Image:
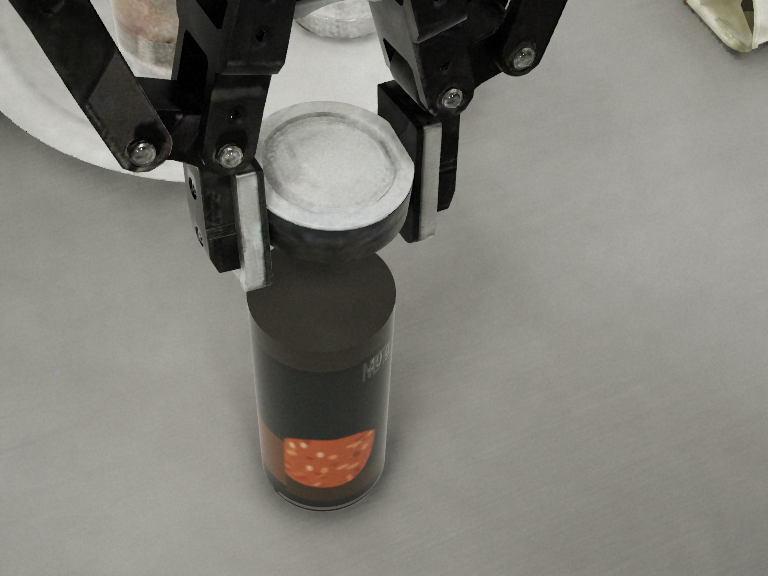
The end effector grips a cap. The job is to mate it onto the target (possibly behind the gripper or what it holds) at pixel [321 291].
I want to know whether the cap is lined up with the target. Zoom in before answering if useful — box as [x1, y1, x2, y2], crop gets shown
[110, 160, 480, 530]
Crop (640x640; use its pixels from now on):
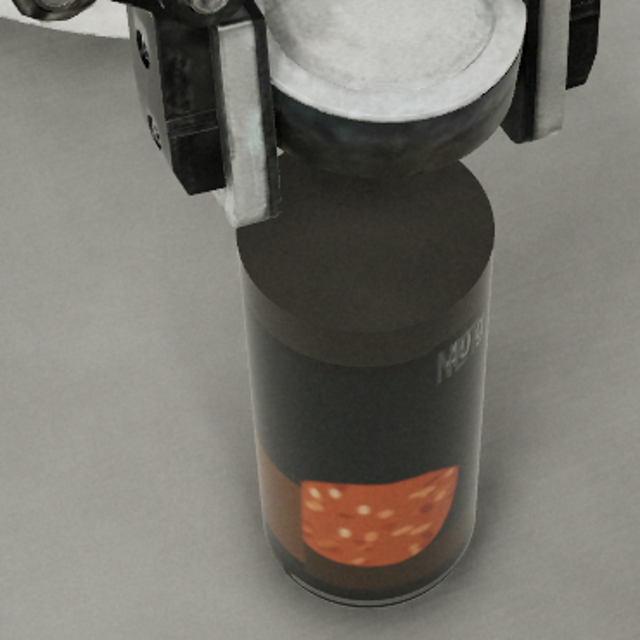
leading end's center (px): (372, 64)
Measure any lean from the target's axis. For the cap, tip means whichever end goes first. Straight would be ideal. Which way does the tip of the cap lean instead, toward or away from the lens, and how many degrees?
Away from the lens, 1.5°
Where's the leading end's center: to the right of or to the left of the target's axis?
right
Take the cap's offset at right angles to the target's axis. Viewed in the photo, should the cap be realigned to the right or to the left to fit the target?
Left
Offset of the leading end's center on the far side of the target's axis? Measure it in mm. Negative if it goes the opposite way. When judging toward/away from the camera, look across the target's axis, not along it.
-1.1
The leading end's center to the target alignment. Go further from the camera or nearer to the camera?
further
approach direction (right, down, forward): [-0.04, 0.62, 0.78]
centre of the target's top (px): (366, 226)
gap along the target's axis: 38.1 mm
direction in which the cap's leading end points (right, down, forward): [-0.11, 0.60, 0.79]
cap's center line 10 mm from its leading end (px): (377, 16)
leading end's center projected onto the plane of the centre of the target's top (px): (373, 232)
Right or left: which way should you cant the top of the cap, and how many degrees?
Left, 4.1 degrees
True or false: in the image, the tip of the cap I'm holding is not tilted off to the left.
False
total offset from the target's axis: 1.6 mm
